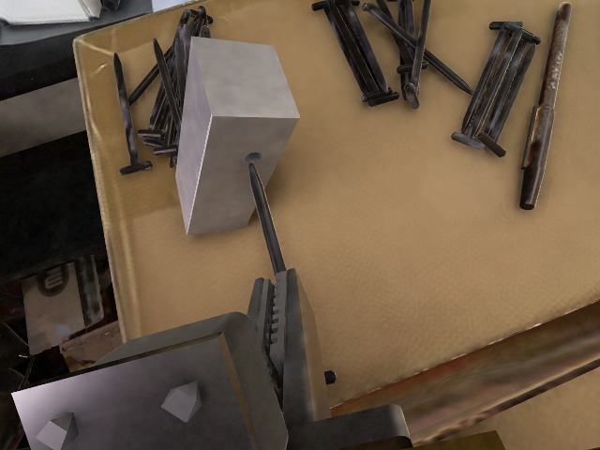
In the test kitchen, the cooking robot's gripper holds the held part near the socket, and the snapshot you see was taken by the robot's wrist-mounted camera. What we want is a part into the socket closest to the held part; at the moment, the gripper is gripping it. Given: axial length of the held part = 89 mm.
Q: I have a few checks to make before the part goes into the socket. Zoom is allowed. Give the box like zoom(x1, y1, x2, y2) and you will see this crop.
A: zoom(210, 130, 310, 230)
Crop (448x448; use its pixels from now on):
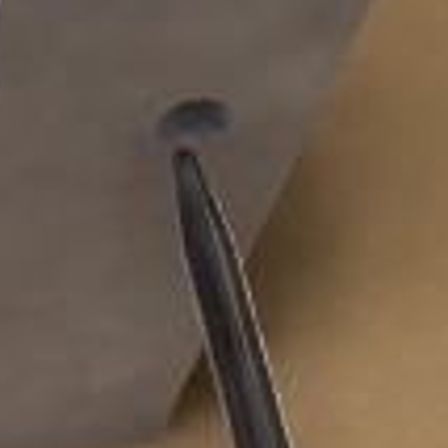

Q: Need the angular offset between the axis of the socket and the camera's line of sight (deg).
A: 56°

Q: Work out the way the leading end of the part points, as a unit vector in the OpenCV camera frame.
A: [-0.27, -0.96, 0.10]

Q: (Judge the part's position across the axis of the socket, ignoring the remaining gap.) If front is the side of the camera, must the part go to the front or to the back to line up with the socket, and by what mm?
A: To the front, 1.4 mm.

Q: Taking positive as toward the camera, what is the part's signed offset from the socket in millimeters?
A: -1.4 mm

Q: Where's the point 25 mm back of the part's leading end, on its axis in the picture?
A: (255,420)

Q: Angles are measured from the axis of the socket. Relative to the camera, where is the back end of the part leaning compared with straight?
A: Away from the camera

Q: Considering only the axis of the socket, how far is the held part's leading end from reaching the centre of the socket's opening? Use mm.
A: 1.3 mm

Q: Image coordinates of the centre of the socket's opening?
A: (195,123)

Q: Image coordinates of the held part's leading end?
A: (181,149)

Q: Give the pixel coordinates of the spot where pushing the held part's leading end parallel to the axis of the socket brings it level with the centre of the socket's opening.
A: (177,137)
